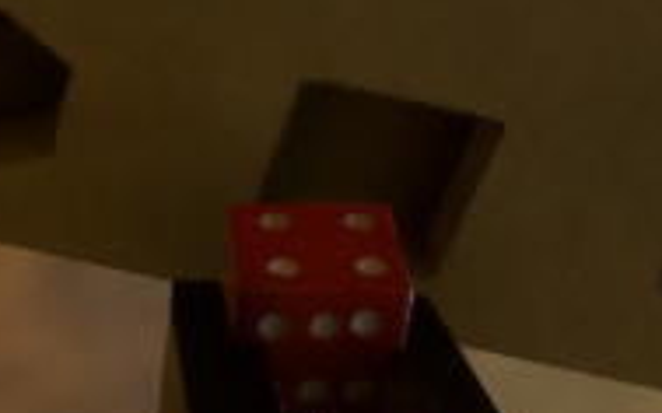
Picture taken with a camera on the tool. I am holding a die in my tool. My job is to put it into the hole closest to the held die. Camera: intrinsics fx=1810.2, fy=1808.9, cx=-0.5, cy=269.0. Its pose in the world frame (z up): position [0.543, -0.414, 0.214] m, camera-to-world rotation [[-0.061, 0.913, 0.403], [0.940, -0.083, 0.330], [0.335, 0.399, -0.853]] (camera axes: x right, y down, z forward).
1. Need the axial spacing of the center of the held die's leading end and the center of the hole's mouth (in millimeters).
14.9 mm
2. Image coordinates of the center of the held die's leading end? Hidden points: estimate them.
[299, 266]
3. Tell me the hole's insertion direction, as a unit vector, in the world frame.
[-0.22, 0.41, -0.88]
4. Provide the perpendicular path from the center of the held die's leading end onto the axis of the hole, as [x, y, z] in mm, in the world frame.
[-0.2, 6.7, 3.2]
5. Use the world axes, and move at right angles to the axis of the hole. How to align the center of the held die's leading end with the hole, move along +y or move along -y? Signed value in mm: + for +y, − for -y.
+6.7
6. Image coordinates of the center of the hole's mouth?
[370, 182]
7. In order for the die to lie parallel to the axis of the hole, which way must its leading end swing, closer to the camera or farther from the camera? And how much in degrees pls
closer, 2°
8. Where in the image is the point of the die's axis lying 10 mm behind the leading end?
[315, 327]
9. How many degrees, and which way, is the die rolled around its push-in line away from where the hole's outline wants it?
12° counterclockwise.
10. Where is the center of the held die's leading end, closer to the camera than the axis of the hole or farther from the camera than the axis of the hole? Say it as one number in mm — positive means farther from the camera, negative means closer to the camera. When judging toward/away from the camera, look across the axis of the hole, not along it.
-1.4
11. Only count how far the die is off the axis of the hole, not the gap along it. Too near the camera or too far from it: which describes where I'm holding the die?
Too near the camera.
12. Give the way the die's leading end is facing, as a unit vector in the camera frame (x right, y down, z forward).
[0.00, -0.54, 0.84]
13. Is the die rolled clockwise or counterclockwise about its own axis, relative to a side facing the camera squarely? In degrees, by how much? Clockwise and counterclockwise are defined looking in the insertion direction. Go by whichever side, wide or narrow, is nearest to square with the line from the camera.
clockwise, 17°
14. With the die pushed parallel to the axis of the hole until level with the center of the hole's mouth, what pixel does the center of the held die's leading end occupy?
[294, 176]
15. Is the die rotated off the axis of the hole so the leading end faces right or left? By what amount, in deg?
left, 6°
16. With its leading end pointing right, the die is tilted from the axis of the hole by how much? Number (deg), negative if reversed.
-6
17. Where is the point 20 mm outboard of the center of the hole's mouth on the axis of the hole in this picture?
[384, 305]
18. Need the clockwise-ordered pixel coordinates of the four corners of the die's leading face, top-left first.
[223, 200], [388, 199], [372, 328], [214, 329]
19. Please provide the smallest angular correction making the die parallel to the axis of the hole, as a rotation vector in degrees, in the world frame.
[6, 4, 0]
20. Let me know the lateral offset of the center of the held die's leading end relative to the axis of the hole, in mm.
7.5 mm
